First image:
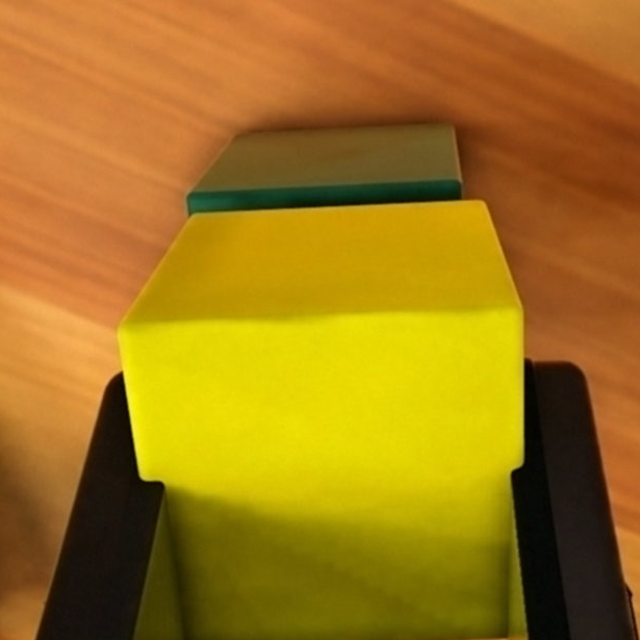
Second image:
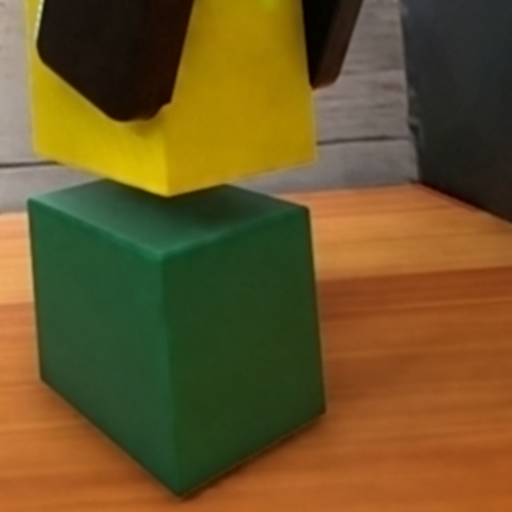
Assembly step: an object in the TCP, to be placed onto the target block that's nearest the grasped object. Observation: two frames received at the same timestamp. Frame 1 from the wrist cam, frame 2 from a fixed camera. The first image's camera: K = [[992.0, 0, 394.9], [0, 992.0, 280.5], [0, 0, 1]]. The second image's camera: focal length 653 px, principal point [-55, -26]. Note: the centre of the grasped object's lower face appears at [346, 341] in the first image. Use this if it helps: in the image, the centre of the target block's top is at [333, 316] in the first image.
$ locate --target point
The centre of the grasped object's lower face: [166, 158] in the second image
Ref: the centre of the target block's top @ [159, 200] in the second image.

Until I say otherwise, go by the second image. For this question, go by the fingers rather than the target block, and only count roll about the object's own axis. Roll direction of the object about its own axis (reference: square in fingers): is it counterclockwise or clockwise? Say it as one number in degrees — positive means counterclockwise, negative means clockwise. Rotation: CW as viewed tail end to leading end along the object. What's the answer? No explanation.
+1

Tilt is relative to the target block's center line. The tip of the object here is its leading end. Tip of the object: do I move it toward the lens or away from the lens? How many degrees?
Away from the lens, 2°

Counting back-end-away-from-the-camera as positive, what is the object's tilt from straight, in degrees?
2 degrees

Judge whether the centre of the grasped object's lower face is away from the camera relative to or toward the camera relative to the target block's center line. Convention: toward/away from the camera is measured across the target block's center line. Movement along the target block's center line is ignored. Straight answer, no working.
Away

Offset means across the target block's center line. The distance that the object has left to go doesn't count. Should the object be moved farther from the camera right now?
No

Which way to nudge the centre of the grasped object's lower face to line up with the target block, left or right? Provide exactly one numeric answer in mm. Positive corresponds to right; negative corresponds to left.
-1.6

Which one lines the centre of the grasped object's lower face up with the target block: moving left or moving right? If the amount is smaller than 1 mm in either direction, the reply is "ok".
Left
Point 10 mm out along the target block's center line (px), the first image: [324, 356]
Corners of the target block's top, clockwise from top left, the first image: [182, 193], [463, 180], [471, 430], [215, 439]
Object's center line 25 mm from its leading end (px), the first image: [335, 465]
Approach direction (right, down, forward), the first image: [0.03, -0.36, 0.93]
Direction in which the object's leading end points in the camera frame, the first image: [-0.01, -0.34, 0.94]
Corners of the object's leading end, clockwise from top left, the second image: [32, 155], [166, 132], [319, 162], [166, 198]
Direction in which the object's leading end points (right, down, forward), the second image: [0.05, 1.00, -0.05]
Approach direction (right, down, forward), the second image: [0.07, 1.00, -0.02]
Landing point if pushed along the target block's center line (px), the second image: [169, 198]
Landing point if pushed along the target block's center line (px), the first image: [350, 318]

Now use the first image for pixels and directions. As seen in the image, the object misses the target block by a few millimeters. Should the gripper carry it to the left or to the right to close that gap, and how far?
To the left, 1.9 mm

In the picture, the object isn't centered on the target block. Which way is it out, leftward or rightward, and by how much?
Rightward, 1.9 mm
